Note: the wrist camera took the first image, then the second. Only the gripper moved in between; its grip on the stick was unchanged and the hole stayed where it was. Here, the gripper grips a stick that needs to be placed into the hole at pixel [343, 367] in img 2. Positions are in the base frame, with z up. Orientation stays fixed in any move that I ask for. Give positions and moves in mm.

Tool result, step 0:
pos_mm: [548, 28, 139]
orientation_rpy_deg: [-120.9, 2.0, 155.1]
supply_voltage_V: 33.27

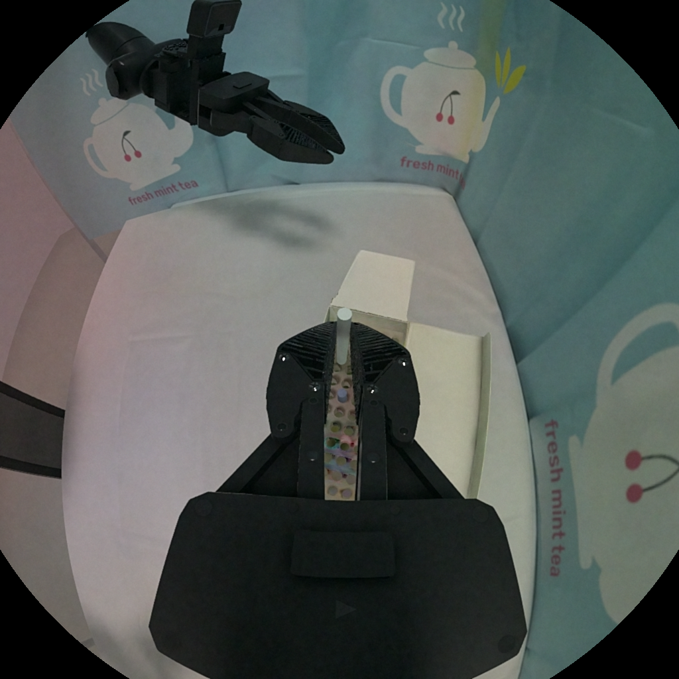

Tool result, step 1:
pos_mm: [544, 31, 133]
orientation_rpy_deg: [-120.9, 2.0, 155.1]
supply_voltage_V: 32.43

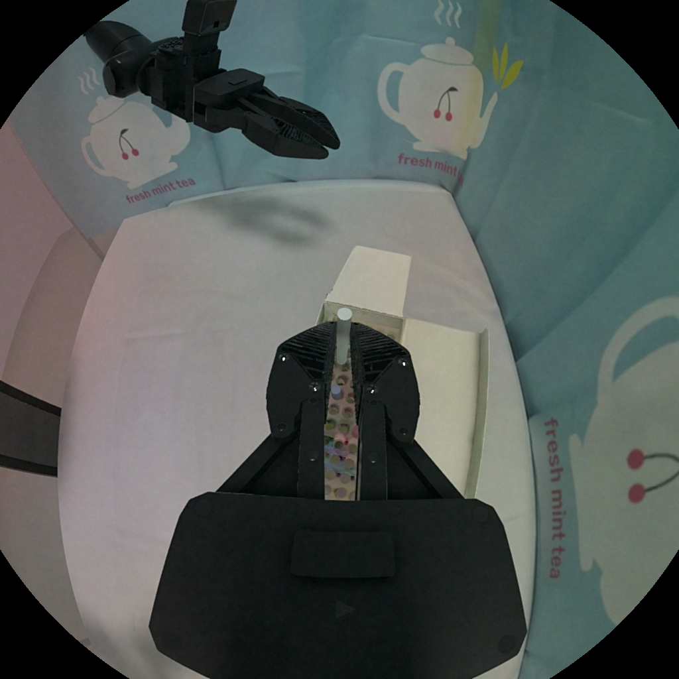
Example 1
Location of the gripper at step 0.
[548, 28, 139]
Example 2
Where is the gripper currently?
[544, 31, 133]
